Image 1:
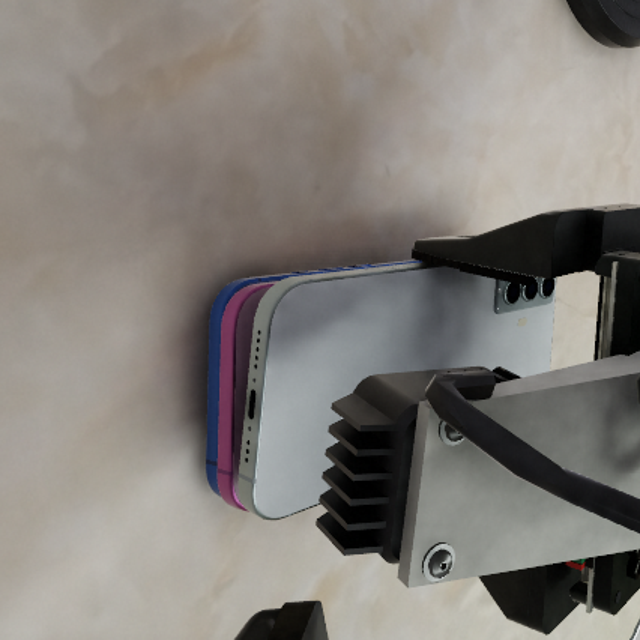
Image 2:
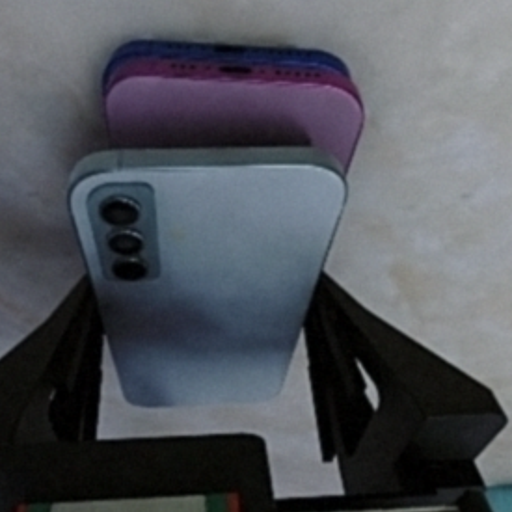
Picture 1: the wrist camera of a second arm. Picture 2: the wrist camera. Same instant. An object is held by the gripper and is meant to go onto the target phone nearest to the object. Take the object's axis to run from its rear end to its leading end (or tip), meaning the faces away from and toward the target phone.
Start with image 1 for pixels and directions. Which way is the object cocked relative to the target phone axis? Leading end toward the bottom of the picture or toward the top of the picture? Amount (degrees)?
Up, 7°

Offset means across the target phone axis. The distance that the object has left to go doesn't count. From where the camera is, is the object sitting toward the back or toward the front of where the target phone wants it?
front

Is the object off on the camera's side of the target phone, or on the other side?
the camera's side

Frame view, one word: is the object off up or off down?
up

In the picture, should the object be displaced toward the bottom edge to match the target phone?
Yes
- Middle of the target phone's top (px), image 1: [402, 364]
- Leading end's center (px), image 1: [418, 359]
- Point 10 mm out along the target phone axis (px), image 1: [420, 366]
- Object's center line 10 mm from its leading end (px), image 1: [438, 365]
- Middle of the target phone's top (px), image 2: [220, 257]
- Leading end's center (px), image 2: [204, 308]
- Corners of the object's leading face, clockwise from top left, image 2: [60, 148], [352, 143], [274, 387], [127, 393]
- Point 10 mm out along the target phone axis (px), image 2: [219, 279]
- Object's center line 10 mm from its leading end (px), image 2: [205, 332]
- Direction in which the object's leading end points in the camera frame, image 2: [-0.05, -0.77, 0.64]
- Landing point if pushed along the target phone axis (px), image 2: [207, 270]
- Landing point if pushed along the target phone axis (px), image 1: [385, 355]

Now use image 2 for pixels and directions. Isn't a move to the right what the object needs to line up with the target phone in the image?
Yes

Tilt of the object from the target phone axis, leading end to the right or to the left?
Left

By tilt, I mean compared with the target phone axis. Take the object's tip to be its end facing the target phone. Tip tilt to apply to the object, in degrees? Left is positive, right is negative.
-8°
